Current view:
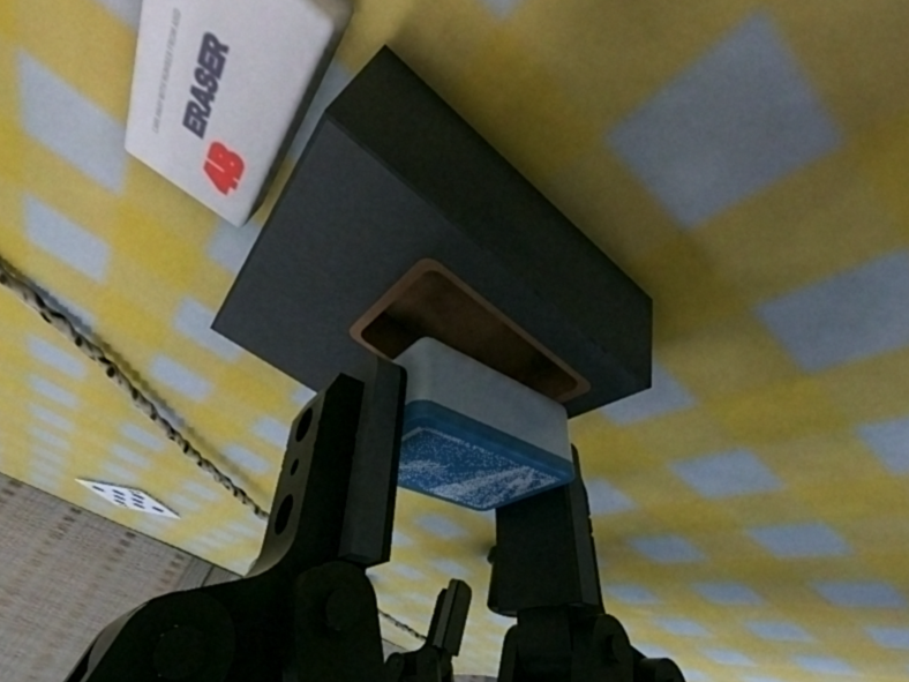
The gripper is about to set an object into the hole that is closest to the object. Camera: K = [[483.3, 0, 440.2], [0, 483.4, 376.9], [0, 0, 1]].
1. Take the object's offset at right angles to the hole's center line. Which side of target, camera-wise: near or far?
Far.

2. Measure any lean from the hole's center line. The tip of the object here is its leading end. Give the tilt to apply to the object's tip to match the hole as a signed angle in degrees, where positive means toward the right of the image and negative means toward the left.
+14°

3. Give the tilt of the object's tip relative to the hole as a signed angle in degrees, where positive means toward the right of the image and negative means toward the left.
-14°

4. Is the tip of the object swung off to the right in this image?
No.

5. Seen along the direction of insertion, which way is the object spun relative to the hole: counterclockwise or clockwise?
It's spun clockwise.
